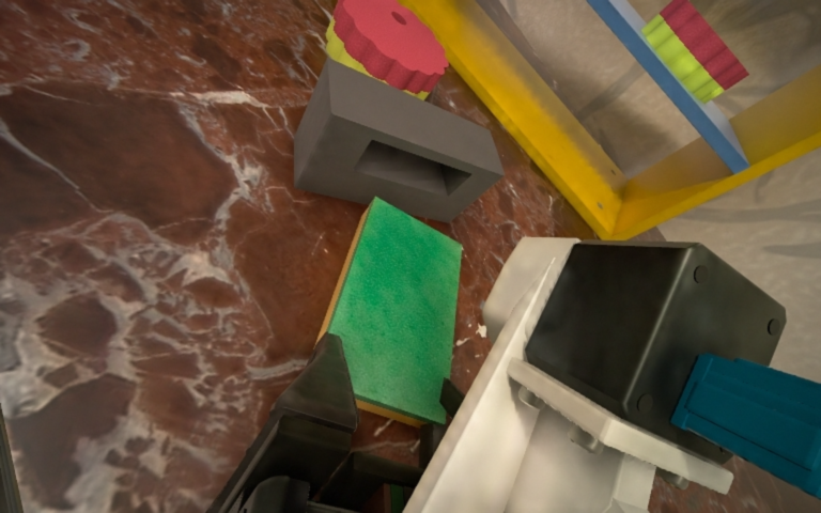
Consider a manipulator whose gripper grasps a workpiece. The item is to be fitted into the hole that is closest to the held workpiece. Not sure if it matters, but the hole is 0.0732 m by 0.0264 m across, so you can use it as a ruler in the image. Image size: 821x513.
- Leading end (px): (412, 229)
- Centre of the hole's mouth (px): (415, 172)
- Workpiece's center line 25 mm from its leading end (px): (406, 258)
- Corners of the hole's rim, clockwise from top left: (371, 139), (472, 173), (448, 196), (351, 170)
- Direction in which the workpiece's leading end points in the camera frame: [0.16, -0.77, 0.62]

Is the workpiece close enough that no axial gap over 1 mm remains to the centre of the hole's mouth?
No
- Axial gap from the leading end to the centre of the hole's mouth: 21 mm
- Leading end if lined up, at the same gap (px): (420, 200)
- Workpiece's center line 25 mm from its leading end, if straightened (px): (418, 262)
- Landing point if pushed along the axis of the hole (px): (408, 204)

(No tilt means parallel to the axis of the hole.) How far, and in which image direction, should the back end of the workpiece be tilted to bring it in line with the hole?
16.0° to the right

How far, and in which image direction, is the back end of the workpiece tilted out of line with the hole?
16.0° to the left

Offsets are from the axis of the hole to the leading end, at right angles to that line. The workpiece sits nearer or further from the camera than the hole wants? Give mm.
Further, 33 mm.

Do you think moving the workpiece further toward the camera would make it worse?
No

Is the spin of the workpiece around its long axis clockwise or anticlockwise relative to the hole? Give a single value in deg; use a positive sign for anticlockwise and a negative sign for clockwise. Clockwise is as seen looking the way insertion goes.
1.1

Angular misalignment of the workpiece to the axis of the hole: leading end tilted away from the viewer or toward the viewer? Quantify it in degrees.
15.2 degrees away

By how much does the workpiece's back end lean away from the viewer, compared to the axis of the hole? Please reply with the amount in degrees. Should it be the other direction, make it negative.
-15.2
